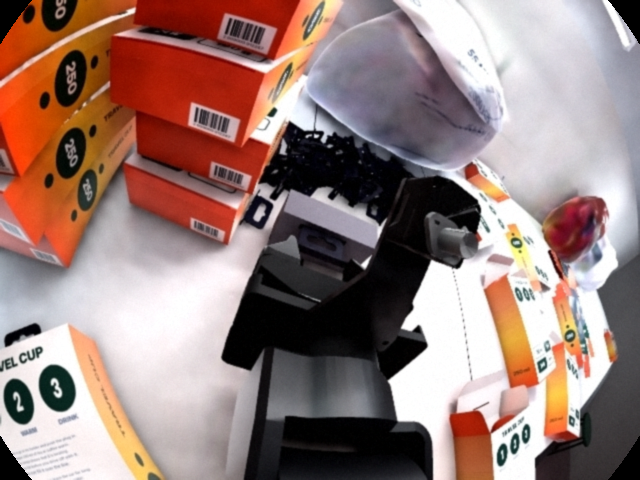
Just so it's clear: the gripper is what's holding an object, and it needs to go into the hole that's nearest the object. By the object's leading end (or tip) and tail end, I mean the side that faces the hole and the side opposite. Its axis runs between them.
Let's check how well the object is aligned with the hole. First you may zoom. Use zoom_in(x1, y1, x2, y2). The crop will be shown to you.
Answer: zoom_in(270, 180, 370, 280)
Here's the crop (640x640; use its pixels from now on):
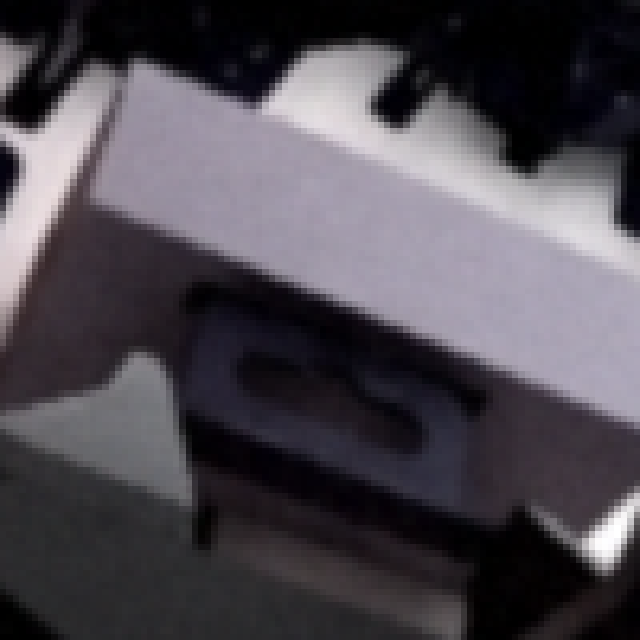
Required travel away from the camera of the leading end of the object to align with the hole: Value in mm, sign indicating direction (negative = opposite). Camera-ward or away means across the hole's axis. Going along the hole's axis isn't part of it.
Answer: 2.3
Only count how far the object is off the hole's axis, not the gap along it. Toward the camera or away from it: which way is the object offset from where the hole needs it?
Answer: Toward
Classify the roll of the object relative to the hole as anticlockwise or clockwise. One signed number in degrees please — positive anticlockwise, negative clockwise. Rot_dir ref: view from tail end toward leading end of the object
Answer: 0.2
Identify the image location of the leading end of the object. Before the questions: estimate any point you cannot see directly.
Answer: [338, 347]
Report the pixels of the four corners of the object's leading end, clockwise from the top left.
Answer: [218, 293], [460, 392], [454, 399], [213, 301]
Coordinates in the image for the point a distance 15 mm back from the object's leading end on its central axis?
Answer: [324, 430]
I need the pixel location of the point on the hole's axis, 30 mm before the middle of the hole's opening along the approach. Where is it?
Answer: [309, 525]
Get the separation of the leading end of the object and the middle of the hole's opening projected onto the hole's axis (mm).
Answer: 1.0
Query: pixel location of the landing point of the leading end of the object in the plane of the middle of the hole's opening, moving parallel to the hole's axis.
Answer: [339, 341]
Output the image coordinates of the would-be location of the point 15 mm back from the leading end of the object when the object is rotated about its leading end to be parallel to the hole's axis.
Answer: [325, 431]
